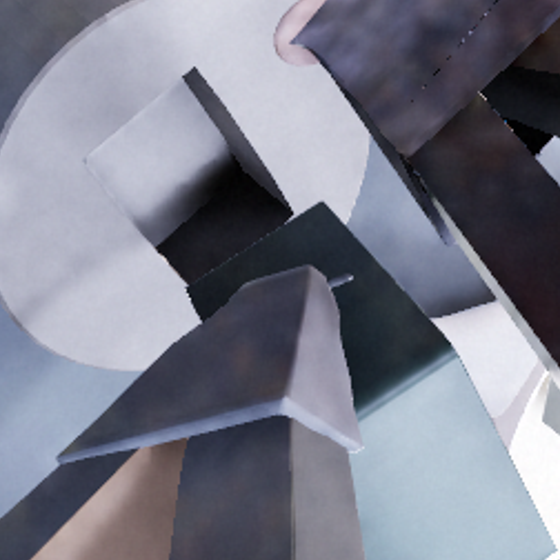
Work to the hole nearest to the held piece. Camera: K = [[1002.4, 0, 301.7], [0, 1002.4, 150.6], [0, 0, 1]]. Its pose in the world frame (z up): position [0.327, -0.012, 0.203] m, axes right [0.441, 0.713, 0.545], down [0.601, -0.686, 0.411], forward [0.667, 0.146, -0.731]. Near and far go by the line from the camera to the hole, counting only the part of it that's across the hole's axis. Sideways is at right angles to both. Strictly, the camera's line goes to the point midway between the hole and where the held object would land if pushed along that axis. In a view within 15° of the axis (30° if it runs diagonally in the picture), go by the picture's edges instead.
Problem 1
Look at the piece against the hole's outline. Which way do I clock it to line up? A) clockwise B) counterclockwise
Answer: B
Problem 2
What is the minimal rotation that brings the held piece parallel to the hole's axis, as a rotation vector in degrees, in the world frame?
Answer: [-7, 12, 0]
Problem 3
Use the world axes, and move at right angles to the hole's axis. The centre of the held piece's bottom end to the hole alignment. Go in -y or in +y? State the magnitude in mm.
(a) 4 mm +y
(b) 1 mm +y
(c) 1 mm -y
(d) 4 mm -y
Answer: a
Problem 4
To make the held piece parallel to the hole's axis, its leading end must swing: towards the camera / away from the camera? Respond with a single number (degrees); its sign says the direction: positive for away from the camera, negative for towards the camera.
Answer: -12
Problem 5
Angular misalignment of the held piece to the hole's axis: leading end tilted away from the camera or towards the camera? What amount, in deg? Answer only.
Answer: 12° away
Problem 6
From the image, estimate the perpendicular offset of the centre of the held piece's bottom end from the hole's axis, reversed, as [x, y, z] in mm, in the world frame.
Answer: [-1.6, 4.1, 0.0]
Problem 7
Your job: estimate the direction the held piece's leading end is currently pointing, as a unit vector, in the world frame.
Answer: [0.21, 0.13, -0.97]
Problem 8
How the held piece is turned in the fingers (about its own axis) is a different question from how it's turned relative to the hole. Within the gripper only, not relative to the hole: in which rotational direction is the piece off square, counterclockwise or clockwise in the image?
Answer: Clockwise
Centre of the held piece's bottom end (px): (309, 335)
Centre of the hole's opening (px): (198, 189)
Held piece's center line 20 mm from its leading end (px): (368, 421)
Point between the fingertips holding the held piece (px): (360, 390)
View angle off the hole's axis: 40°
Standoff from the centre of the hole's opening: 37 mm
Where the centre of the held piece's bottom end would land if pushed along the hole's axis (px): (184, 212)
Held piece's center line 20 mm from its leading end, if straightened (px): (398, 423)
